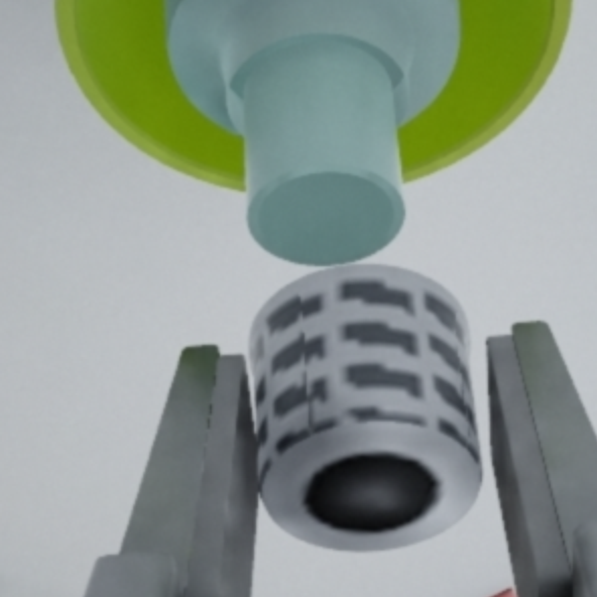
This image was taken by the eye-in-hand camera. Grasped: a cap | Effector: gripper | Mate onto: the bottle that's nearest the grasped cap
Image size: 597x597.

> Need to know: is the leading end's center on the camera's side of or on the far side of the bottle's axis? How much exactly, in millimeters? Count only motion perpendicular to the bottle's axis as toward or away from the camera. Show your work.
Leading end at [359, 342], bottle at [326, 218]
Gap along the axis ≈ 15.0 mm
Pushed straight on, it lands at [352, 247]
Its miss has a component of 31.0 px away from the camera
Scale that way ≈ 4.97 px/mm
Offset = 31.0 / 4.97 = 6.2 mm
Answer: Far side, 6.2 mm

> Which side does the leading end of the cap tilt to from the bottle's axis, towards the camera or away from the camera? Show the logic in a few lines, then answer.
If it were straight, the cap would be seen about 55° from end-on
It's seen about 48° from end-on
Its tail end leans 55 - 48 = 7° towards the camera, so its leading end points away from the camera
Answer: Away
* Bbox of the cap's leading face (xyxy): [248, 264, 469, 412]
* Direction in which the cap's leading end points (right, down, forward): [-0.06, -0.75, 0.66]
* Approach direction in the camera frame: [-0.06, -0.82, 0.57]
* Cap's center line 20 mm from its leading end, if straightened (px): [369, 483]
